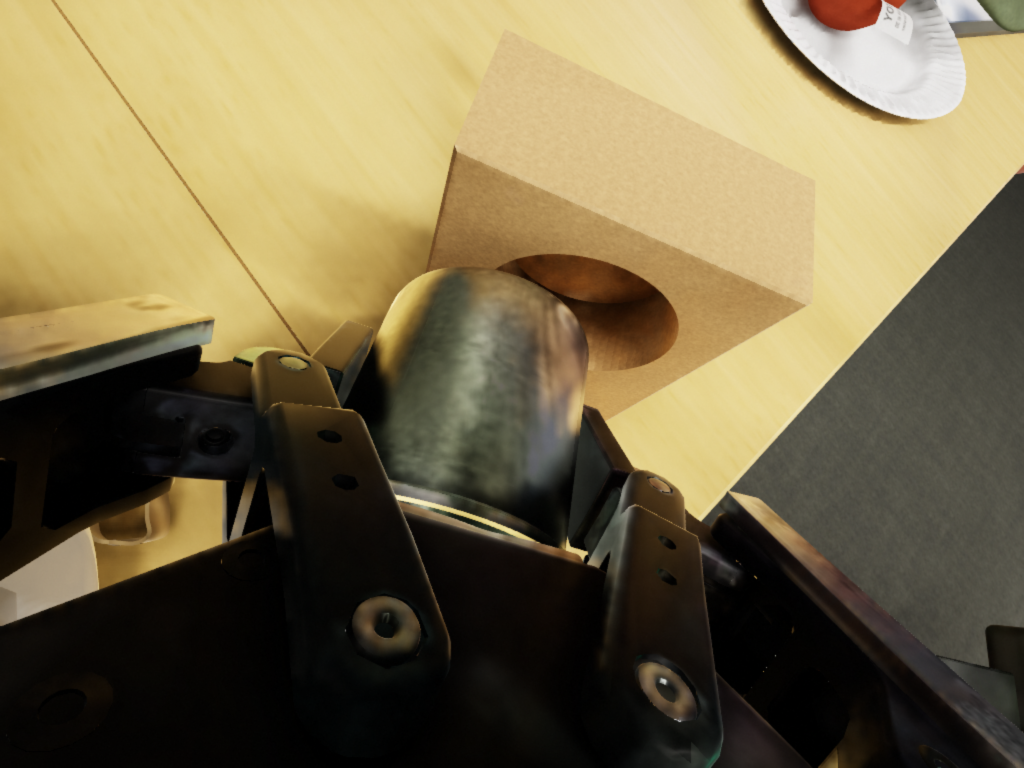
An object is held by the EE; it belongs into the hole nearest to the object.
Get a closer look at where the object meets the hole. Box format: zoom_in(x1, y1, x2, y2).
zoom_in(200, 120, 800, 720)
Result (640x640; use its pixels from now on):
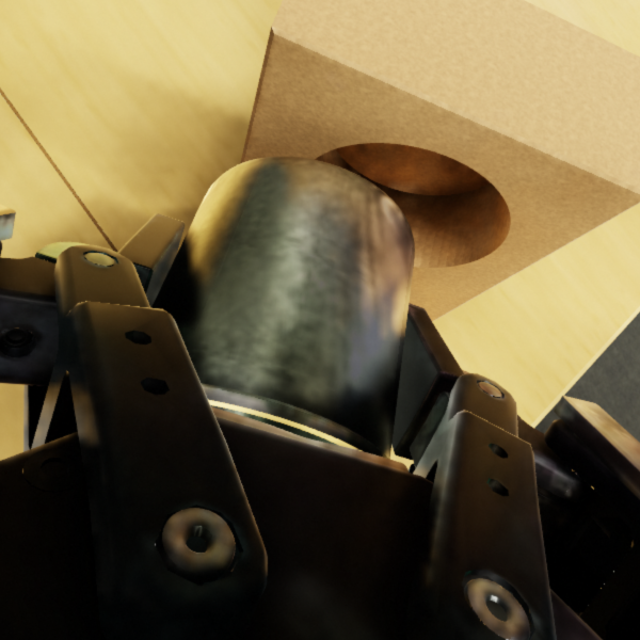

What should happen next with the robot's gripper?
Tilt the object's rear end 2° to the left and 9° further from the camera, pivoting on its leading end. Shift the object 2.2 cm to the right and 0.2 cm further from the camera. Then push it straight in.
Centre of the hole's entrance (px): (399, 215)
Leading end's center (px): (310, 231)
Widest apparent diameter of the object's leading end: 209 px
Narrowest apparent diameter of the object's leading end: 128 px
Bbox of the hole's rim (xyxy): [297, 143, 509, 267]
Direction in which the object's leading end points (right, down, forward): [0.20, -0.82, 0.53]
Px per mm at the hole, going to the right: 3.6
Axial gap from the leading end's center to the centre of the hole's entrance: 1.3 cm
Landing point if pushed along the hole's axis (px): (323, 190)
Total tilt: 9°
